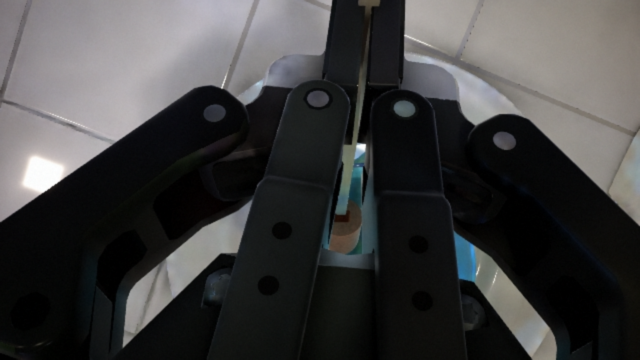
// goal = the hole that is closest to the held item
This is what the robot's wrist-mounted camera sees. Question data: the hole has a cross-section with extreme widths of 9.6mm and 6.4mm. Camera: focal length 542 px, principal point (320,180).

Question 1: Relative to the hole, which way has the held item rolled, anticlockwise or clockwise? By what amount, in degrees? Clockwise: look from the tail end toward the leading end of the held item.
Clockwise, 3°
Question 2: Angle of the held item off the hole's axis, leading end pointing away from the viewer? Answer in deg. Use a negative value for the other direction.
9
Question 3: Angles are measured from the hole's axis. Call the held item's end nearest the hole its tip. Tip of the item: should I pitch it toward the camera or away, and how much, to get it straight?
Toward, 9°
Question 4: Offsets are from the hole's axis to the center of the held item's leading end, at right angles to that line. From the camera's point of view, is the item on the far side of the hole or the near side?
The near side
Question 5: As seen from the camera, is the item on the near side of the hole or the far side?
near
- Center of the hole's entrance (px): (340,216)
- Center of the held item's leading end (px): (340,213)
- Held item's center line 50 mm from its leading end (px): (346,169)
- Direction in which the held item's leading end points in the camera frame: [-0.01, 0.39, 0.92]
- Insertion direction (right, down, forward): [-0.03, 0.53, 0.85]
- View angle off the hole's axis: 28°
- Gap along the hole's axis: 6.1 mm
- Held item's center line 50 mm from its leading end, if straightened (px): (348,151)
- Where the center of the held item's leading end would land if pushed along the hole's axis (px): (340,219)
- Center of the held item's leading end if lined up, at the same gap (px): (341,209)
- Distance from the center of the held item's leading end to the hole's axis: 1.9 mm
